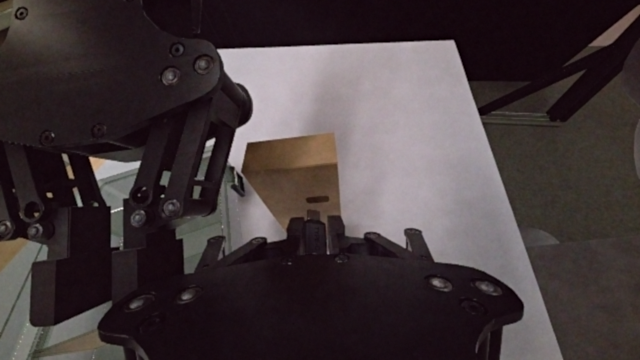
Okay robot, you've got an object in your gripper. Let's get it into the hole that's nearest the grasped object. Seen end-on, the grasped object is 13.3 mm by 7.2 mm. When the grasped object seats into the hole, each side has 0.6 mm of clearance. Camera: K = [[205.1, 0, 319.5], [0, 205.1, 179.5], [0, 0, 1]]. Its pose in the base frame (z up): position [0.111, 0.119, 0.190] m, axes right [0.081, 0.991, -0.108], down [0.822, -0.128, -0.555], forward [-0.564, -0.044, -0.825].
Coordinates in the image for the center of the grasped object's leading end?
(313, 210)

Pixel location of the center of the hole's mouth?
(317, 199)

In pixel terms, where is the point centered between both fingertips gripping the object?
(316, 231)

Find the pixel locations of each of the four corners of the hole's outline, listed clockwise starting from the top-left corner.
(304, 197), (328, 195), (329, 201), (307, 203)

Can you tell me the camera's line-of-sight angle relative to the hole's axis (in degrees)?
61°

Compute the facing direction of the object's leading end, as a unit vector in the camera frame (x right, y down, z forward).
[-0.04, -0.83, 0.56]

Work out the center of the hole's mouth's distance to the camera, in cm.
12.8 cm

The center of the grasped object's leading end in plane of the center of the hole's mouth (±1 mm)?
No

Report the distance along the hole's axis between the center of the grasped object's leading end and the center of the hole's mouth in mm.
7.7 mm

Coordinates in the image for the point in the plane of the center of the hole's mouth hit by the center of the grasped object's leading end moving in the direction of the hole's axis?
(313, 199)

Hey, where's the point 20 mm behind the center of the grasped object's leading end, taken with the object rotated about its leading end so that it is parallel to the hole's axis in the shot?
(314, 244)

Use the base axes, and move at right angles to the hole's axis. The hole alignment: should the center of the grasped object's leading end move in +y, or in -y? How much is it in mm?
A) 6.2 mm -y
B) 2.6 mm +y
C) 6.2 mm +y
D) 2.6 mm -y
B

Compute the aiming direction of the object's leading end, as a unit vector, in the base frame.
[-1.00, 0.04, 0.00]

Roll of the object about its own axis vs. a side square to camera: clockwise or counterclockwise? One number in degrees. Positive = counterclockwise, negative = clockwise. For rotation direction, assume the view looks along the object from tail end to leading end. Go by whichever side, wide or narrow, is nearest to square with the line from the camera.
-24

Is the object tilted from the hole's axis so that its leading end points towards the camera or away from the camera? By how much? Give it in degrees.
0°

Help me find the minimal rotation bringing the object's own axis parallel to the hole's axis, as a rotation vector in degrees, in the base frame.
[0, 0, 0]

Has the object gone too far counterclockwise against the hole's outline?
No

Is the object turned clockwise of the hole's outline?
Yes.

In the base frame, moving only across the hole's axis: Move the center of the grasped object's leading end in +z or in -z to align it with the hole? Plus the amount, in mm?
-z, 0.9 mm
